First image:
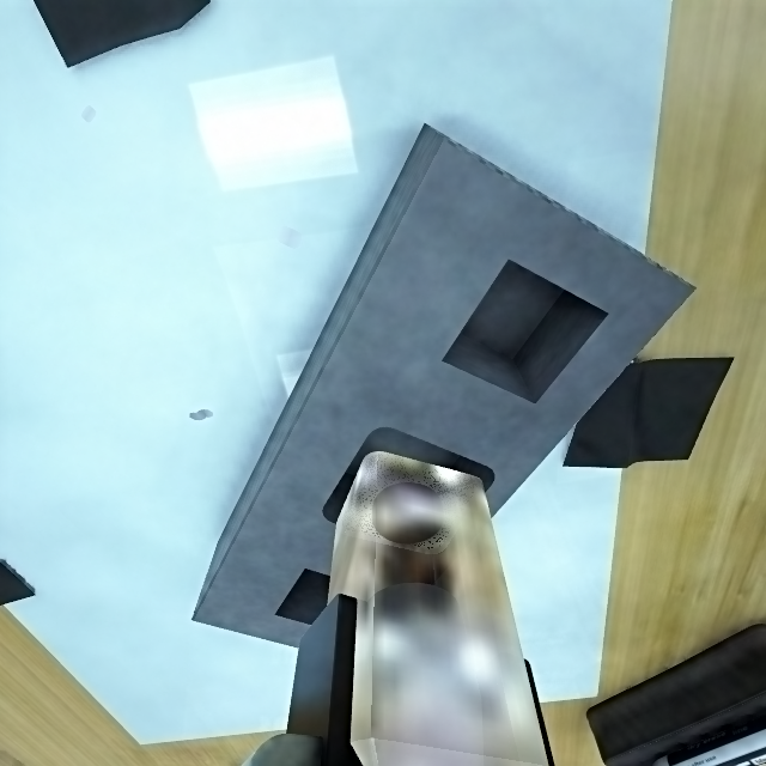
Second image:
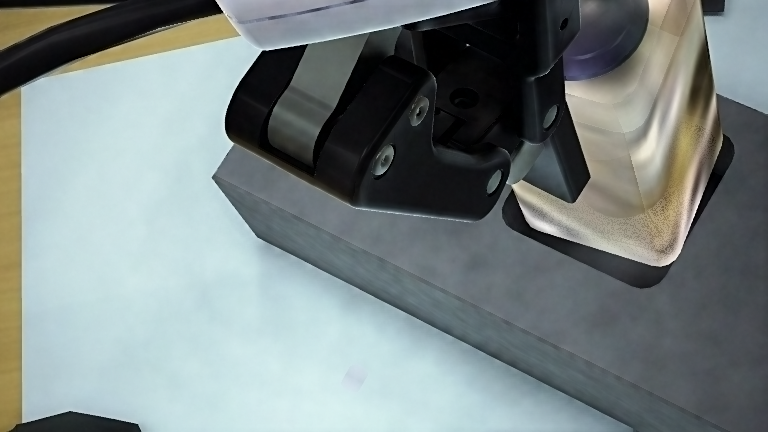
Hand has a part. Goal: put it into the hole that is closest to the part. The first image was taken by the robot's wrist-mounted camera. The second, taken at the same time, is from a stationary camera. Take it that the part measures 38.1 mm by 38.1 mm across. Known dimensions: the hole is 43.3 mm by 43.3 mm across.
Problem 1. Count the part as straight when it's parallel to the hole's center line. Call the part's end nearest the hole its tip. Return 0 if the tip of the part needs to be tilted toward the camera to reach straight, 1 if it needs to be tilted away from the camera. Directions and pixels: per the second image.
0

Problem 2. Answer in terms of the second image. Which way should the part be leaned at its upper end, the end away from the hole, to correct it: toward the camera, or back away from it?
Back away from it

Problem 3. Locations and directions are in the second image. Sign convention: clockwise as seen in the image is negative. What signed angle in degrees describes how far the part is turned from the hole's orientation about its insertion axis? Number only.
8

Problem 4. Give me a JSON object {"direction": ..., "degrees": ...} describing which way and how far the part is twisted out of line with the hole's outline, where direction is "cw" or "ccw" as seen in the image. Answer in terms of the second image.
{"direction": "ccw", "degrees": 8}

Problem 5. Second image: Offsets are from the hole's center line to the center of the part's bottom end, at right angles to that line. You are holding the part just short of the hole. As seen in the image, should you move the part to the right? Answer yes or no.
No

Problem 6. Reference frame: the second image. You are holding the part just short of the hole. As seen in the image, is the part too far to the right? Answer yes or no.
Yes

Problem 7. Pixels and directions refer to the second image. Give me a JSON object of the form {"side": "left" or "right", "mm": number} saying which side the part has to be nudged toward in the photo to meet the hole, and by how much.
{"side": "left", "mm": 1.8}

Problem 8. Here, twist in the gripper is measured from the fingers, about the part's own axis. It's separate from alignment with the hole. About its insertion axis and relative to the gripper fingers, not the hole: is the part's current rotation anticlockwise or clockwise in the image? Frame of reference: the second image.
anticlockwise

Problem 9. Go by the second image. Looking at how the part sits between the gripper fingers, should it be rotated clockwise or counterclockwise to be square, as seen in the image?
Clockwise
